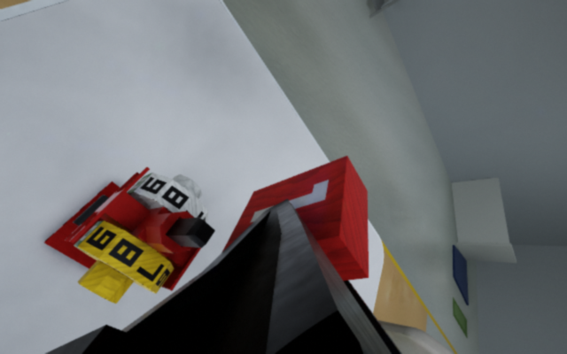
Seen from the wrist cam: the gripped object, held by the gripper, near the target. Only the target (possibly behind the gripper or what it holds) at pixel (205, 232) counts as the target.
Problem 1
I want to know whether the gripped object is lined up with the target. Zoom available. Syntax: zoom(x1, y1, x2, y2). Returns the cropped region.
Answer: zoom(170, 160, 330, 320)
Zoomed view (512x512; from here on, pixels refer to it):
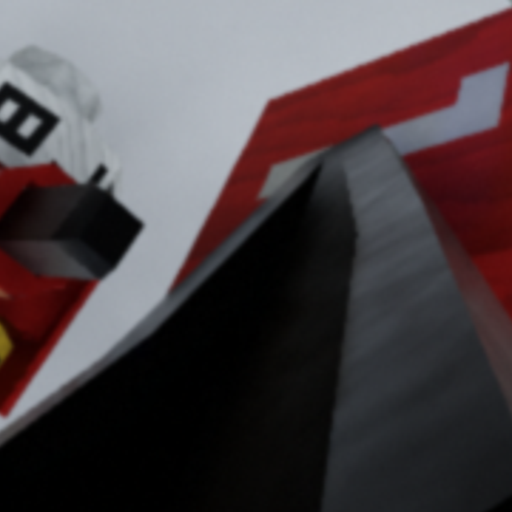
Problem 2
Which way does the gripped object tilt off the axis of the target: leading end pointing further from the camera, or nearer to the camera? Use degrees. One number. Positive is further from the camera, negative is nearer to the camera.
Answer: -10
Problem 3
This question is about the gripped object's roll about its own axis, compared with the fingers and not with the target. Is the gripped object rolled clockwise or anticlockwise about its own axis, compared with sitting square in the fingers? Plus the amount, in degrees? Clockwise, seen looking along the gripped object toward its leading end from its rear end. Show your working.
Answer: Across its leading end, its midline runs from (216, 197) to (300, 288)
Square in the fingers, that would run from (216, 196) to (299, 289)
So it's rolled about 1° anticlockwise
So: anticlockwise, 1°
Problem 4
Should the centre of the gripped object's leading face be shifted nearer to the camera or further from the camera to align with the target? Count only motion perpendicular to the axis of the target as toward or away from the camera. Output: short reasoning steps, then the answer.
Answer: Leading end at (259, 244), target at (113, 231)
Gap along the axis ≈ 37.6 mm
Pushed straight on, it lands at (118, 241)
Its miss has a component of 5.6 px further from the camera
Scale that way ≈ 5.51 px/mm
Offset = 5.6 / 5.51 = 1.0 mm
So: nearer
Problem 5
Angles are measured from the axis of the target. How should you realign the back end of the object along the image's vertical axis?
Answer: Tilt it down
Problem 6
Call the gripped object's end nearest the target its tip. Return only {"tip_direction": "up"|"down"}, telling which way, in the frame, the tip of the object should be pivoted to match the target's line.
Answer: {"tip_direction": "up"}
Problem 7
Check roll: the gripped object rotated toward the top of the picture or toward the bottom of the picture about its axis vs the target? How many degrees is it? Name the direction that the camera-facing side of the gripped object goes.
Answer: down, 1°
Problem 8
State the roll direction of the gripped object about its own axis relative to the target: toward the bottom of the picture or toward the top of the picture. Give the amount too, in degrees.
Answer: down, 1°
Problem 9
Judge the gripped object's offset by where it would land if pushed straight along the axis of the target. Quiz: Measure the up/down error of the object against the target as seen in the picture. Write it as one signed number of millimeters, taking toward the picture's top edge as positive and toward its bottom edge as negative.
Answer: -1.7 mm
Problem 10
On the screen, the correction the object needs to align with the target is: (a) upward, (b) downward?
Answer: (a) upward
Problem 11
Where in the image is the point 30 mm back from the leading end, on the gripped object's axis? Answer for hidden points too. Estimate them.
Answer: (451, 193)
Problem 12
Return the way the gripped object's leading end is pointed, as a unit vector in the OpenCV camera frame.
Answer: [-0.80, 0.32, 0.50]
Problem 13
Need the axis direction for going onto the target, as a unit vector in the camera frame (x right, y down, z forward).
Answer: [-0.71, 0.15, 0.69]
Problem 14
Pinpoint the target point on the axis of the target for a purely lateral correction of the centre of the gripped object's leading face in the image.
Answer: (254, 231)
